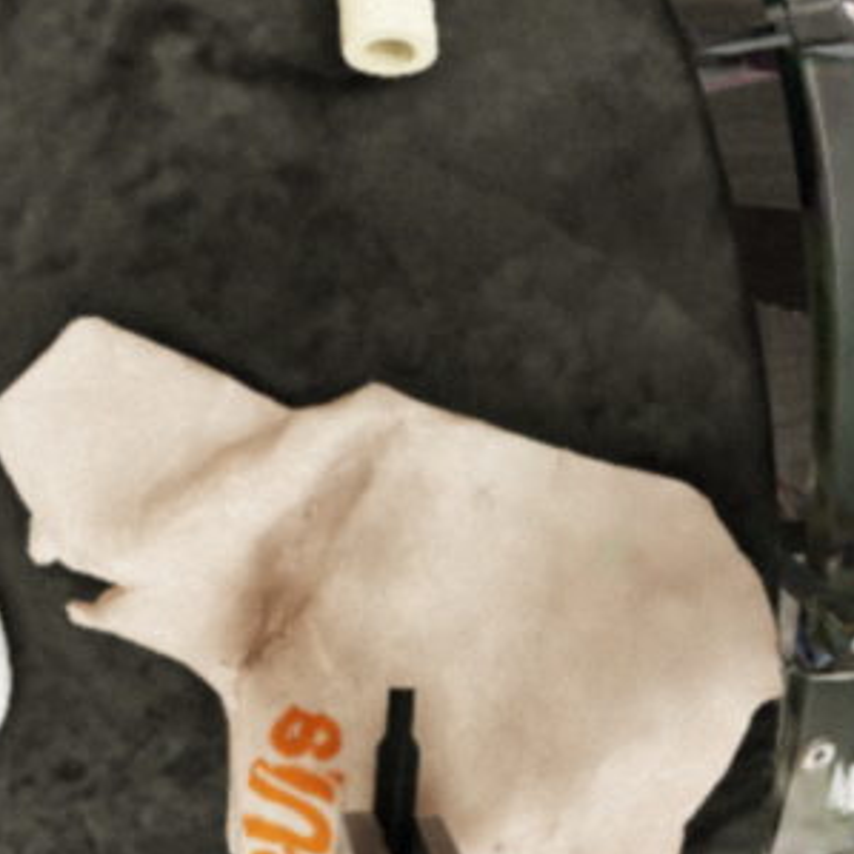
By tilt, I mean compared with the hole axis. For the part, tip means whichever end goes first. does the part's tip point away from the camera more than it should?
yes

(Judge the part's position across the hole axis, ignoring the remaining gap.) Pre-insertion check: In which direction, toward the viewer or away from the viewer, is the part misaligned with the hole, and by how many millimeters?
Away from the viewer, 6.3 mm

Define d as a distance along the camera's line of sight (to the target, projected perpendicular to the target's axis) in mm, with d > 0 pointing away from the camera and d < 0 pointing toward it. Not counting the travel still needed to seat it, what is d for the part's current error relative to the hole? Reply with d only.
6.3
